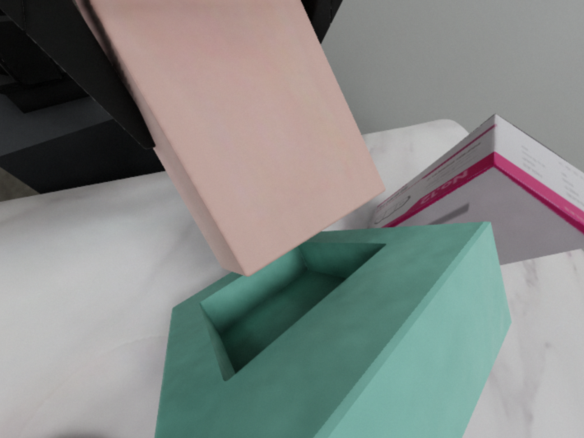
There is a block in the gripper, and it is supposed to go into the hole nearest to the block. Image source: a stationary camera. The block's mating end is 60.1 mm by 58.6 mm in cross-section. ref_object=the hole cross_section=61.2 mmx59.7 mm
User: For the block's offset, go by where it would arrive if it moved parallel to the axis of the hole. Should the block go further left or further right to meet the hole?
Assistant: left
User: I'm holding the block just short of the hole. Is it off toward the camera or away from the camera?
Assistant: It's off away from the camera.
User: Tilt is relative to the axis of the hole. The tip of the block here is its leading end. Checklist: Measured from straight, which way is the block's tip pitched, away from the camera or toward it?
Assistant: The tip is pitched 7° toward the camera.
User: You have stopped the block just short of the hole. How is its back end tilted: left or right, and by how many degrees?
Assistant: Left, 3°
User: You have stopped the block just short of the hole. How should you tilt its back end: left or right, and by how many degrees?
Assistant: Right, 3°
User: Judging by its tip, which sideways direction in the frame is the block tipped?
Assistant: Right
